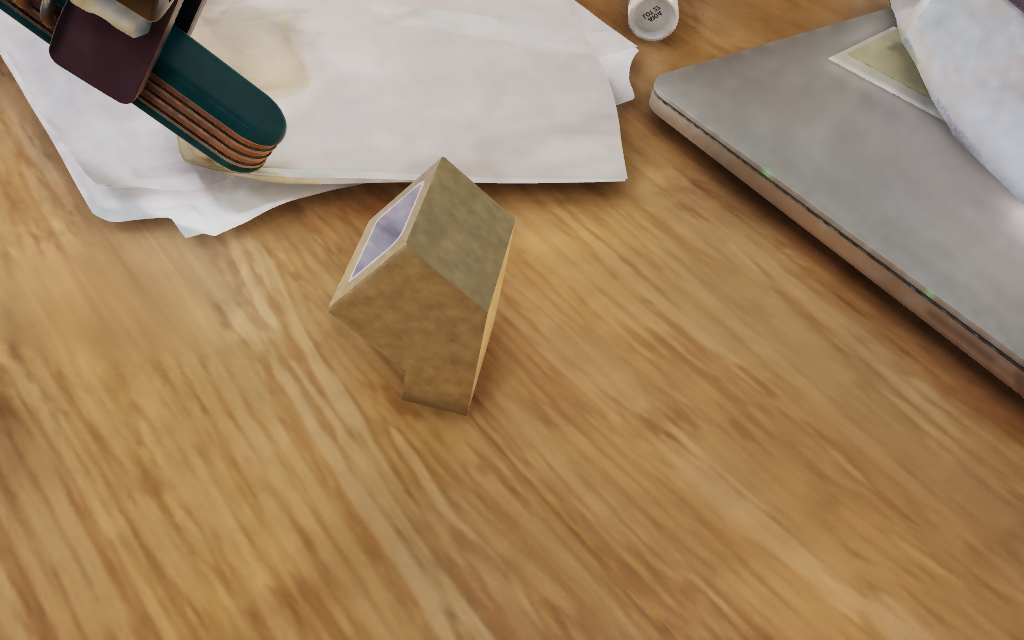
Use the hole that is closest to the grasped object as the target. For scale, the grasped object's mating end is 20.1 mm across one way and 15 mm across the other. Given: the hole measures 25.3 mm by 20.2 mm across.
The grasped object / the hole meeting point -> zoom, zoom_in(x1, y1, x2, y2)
zoom_in(130, 0, 500, 370)
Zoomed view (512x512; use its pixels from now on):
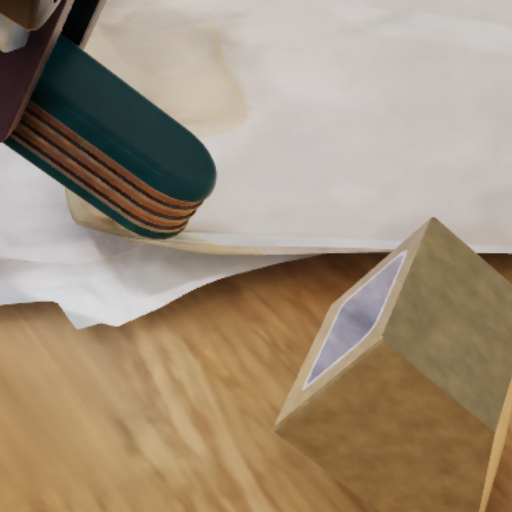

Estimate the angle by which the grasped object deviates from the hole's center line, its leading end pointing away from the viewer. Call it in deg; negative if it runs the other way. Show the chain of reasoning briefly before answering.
If it were straight, the grasped object would be seen about 85° from end-on
It's seen about 87° from end-on
Its rear end leans 87 - 85 = 2° away from the viewer, so its leading end points toward the viewer
=> -2

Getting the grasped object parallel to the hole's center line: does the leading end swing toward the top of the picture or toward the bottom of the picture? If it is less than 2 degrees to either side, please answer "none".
down

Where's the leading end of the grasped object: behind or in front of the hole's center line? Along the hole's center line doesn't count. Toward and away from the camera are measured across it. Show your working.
Leading end at (199, 208), hole at (356, 317)
Gap along the axis ≈ 31.9 mm
Pushed straight in, it lands at (328, 313)
Its miss has a component of 23.8 px away from the viewer
Scale that way ≈ 1.12 px/mm
Offset = 23.8 / 1.12 = 21.2 mm
=> behind

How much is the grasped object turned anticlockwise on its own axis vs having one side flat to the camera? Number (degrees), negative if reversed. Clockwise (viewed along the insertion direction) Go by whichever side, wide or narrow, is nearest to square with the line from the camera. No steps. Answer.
-35

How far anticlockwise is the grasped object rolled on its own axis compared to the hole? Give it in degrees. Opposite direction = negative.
5

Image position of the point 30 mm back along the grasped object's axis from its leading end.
(62, 109)

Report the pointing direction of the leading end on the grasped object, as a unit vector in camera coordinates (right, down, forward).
[0.77, 0.56, 0.32]

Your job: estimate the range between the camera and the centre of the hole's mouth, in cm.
26.7 cm
